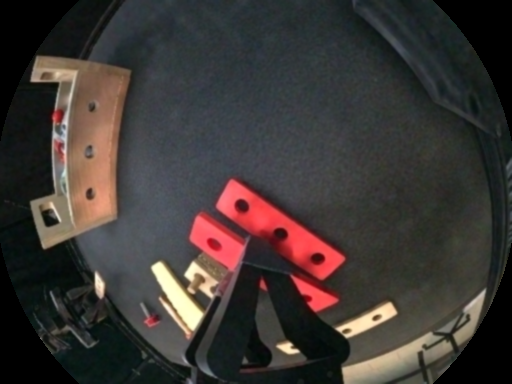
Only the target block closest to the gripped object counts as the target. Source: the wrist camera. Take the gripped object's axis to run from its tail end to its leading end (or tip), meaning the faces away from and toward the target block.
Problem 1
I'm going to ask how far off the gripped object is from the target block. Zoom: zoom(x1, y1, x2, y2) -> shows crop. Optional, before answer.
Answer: zoom(160, 110, 410, 360)
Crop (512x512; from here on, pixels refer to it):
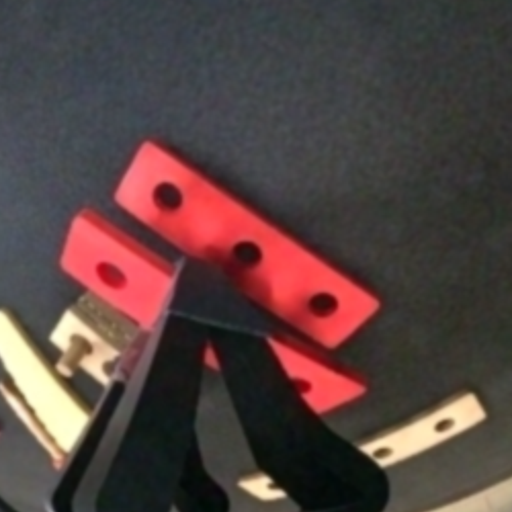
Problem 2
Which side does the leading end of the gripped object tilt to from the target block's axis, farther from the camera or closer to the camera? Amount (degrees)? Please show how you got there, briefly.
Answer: If it were straight, the gripped object would be seen about 40° from end-on
It's seen about 53° from end-on
Its tail end leans 53 - 40 = 13° farther from the camera, so its leading end points closer to the camera
Final answer: 13° closer
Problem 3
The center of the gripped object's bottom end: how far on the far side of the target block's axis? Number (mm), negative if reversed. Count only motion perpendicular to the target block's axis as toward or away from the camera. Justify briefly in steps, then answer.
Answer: Leading end at (215, 324), target block at (246, 254)
Gap along the axis ≈ 27.0 mm
Pushed straight on, it lands at (233, 283)
Its miss has a component of 31.5 px farther from the camera
Scale that way ≈ 2.26 px/mm
Offset = 31.5 / 2.26 = 13.9 mm
Final answer: 13.9
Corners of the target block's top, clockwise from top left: (145, 137), (382, 303), (332, 351), (111, 199)
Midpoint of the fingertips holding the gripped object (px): (166, 291)
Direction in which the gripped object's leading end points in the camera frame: [0.34, -0.43, 0.83]
